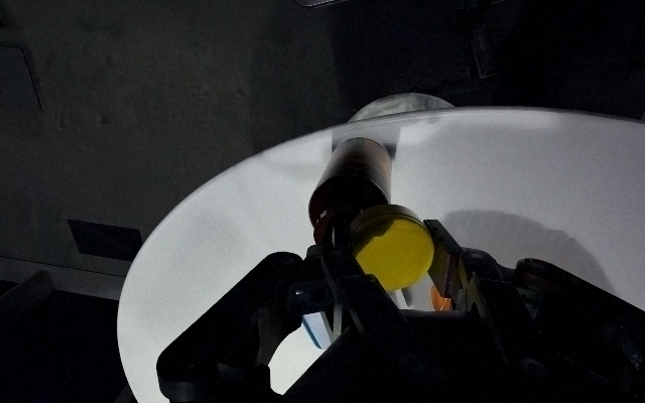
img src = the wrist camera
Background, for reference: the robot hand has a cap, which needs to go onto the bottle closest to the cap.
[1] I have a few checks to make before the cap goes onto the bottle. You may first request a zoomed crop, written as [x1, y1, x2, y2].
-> [250, 120, 490, 360]
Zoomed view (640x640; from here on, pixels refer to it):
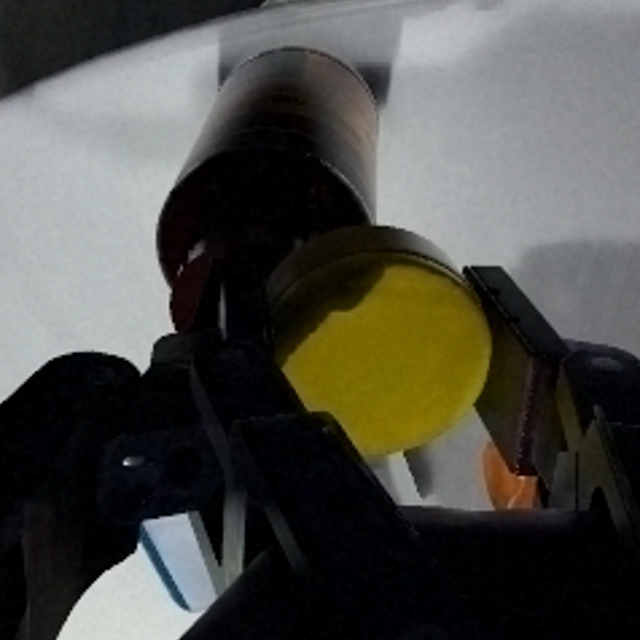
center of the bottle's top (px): x=248, y=314
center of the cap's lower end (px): x=361, y=321
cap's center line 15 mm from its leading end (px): x=377, y=367
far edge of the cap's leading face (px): x=347, y=409
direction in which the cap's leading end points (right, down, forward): [0.00, -0.41, 0.91]
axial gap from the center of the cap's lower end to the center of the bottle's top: 7 mm
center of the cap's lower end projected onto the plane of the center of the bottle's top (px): x=362, y=299
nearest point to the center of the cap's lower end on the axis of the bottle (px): x=243, y=335
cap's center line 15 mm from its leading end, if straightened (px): x=359, y=371
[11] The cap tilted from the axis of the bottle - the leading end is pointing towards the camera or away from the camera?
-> away
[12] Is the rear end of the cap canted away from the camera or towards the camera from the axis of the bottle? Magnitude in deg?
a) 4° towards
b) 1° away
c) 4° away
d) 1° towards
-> a
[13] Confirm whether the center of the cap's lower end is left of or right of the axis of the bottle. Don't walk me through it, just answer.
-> right
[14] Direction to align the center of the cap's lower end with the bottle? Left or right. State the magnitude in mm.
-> left, 22 mm
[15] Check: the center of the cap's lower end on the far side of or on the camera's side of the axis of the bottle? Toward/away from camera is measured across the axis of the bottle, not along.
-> camera's side
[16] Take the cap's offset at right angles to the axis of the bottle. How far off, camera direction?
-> 8 mm too close to the camera.
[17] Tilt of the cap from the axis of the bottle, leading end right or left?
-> left
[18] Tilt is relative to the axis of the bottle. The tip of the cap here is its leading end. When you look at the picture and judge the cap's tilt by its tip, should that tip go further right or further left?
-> The tip should go further right.
